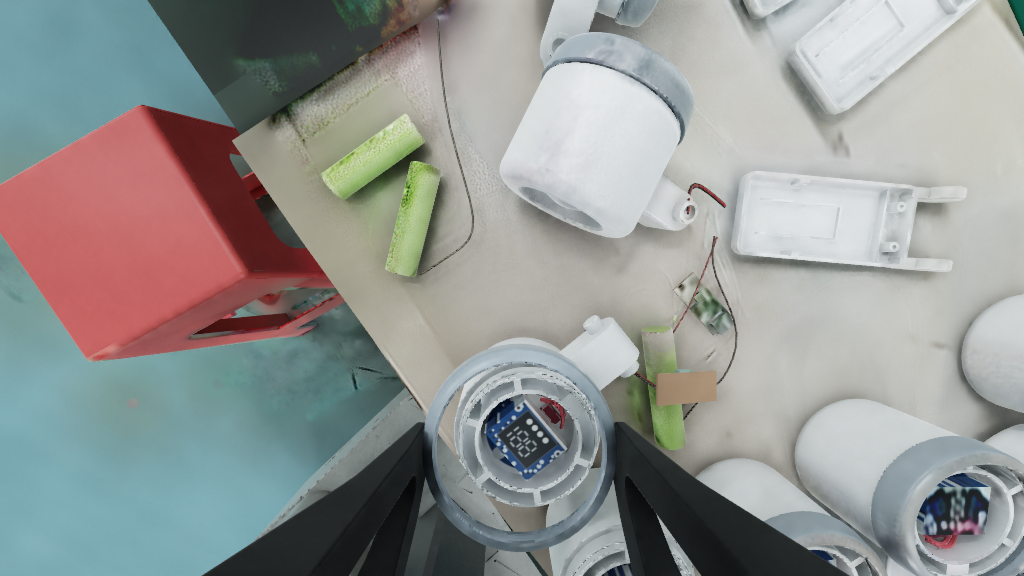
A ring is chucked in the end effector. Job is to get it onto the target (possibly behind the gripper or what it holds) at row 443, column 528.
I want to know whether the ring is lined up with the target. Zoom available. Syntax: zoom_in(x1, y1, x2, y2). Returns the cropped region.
zoom_in(290, 236, 630, 576)
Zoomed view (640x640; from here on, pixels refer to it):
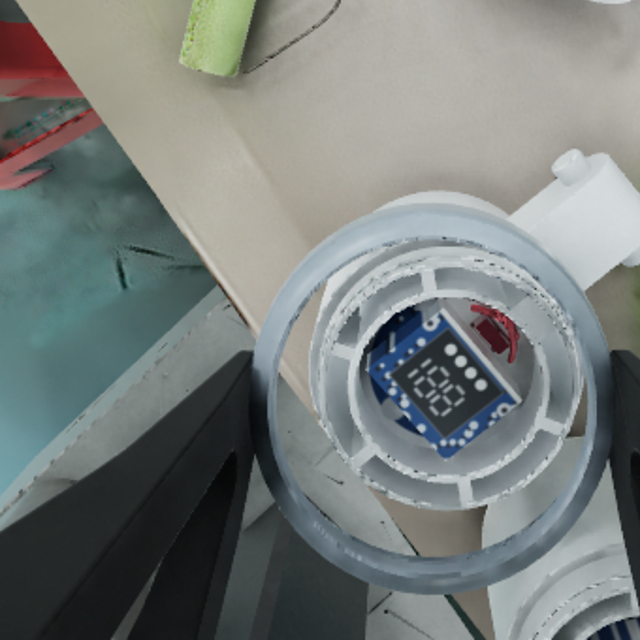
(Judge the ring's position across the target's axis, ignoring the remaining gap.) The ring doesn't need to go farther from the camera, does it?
Yes, it does.
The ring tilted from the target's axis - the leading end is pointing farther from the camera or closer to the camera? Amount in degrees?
farther, 11.5°
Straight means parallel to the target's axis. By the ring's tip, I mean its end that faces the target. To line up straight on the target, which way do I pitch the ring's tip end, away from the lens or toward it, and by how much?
Toward the lens, 11.5°
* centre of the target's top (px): (449, 389)
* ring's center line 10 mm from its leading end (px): (431, 399)
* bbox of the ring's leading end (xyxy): [256, 202, 605, 566]
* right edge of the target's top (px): (579, 375)
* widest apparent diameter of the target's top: 262 px
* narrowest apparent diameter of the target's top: 248 px
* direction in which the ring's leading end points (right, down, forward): [0.01, 0.11, 0.99]
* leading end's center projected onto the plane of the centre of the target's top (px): (427, 336)
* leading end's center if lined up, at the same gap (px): (455, 439)
